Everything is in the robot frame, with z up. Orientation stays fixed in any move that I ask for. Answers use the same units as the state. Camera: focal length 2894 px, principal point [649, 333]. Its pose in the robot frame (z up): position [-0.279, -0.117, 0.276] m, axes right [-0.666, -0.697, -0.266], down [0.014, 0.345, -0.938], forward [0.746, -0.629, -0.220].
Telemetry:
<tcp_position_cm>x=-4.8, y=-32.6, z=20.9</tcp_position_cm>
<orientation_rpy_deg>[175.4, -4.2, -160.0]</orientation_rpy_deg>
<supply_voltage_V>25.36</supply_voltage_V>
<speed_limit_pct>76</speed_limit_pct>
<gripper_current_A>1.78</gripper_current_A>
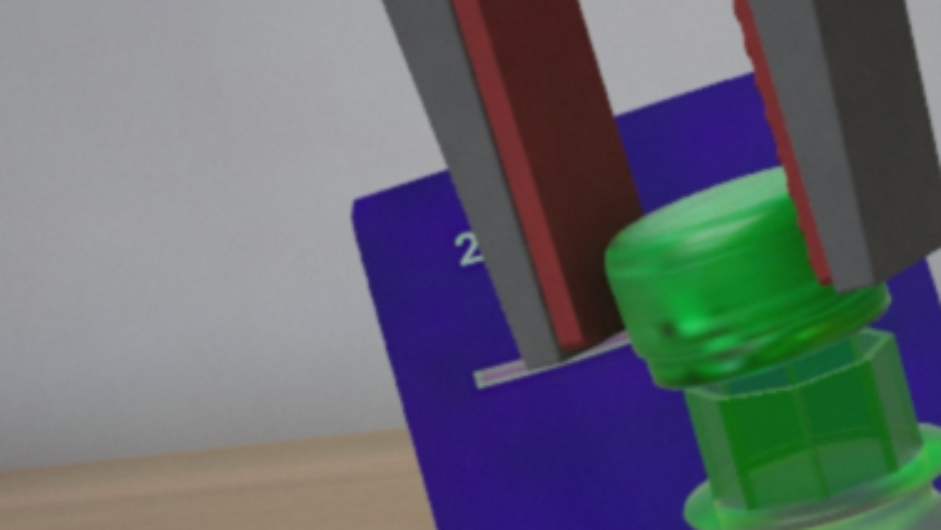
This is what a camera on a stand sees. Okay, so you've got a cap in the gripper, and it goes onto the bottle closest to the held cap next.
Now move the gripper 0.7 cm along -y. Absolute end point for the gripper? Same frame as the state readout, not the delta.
x=-4.8, y=-33.3, z=20.9
